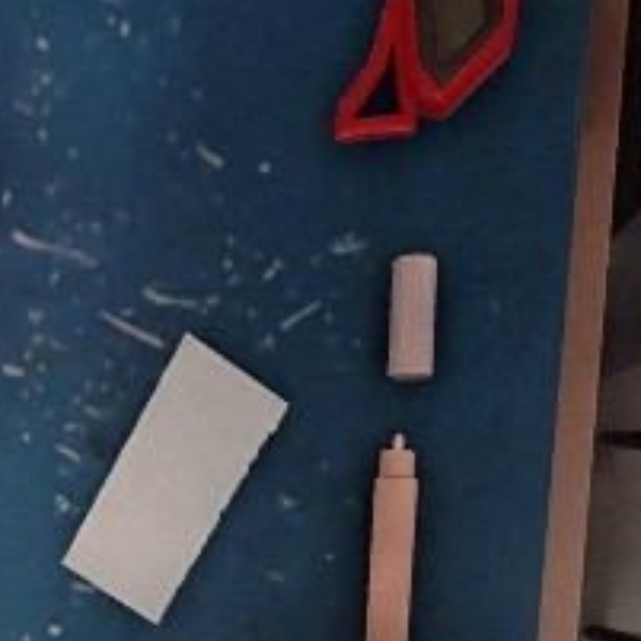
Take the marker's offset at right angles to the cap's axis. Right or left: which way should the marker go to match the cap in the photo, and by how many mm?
Right, 2 mm
